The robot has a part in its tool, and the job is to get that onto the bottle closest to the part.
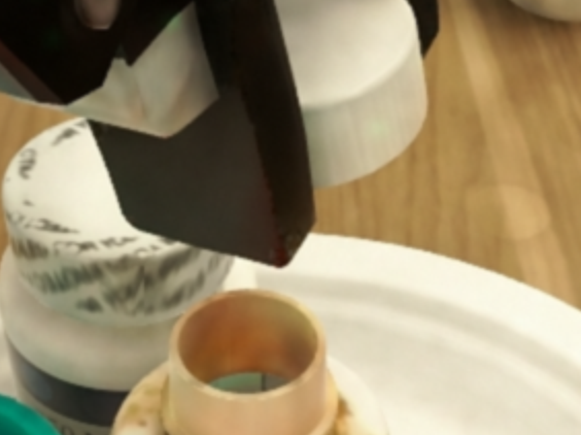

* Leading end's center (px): (312, 114)
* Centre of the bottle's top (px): (247, 340)
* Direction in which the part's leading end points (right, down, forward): [0.11, 0.64, 0.76]
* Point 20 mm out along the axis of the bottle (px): (245, 227)
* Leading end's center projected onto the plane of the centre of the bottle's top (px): (307, 330)
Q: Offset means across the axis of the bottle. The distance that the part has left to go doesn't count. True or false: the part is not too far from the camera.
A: False
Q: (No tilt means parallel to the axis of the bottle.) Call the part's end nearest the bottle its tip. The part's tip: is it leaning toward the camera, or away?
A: away
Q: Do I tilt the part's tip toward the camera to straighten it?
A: Yes.
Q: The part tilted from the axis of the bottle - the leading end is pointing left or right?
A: Right
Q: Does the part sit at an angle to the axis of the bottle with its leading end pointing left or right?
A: Right
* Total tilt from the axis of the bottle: 10°
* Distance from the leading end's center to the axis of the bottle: 8.4 mm
